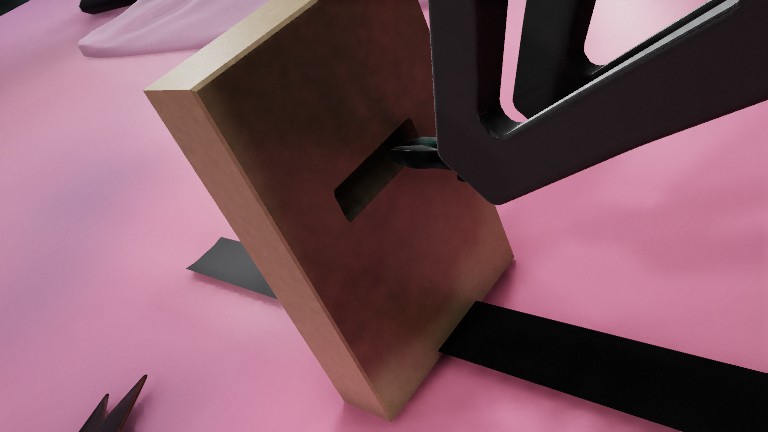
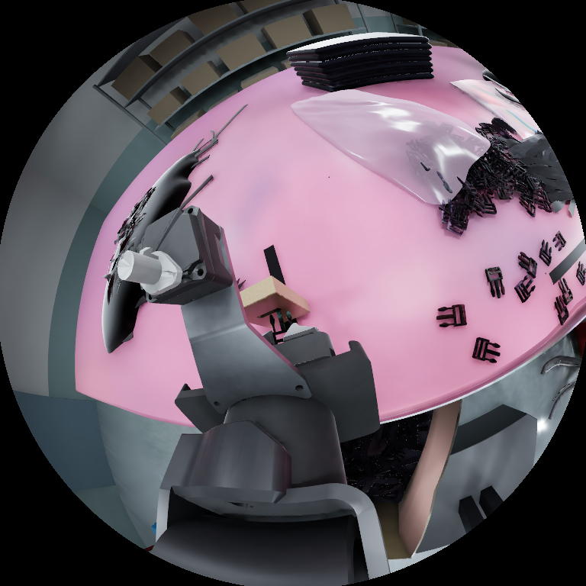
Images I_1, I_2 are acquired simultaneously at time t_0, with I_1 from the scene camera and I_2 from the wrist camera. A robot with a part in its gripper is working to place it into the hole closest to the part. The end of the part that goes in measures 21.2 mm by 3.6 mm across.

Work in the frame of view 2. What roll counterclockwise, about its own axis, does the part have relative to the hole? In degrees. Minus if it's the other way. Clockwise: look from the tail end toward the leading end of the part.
-24

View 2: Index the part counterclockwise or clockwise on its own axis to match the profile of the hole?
Counterclockwise

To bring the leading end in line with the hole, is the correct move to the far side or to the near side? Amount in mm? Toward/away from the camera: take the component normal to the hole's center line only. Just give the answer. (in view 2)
Far side, 2.7 mm

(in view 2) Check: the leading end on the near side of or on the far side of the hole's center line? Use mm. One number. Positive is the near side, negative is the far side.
2.7

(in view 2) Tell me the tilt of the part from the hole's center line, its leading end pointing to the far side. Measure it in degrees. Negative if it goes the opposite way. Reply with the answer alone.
0

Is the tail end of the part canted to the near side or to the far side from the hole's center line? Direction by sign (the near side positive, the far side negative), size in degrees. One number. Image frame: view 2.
0
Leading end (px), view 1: (413, 145)
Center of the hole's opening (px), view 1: (380, 168)
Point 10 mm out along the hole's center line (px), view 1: (418, 171)
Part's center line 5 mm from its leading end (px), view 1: (432, 147)
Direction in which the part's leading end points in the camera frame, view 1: [-0.71, -0.13, 0.69]
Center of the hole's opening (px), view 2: (269, 313)
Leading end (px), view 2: (278, 310)
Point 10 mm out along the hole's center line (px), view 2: (271, 322)
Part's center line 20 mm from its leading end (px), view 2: (283, 330)
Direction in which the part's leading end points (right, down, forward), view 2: [-0.26, -0.88, 0.39]
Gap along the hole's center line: 0.7 mm
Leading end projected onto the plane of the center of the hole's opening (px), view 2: (278, 309)
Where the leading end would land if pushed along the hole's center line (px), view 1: (411, 145)
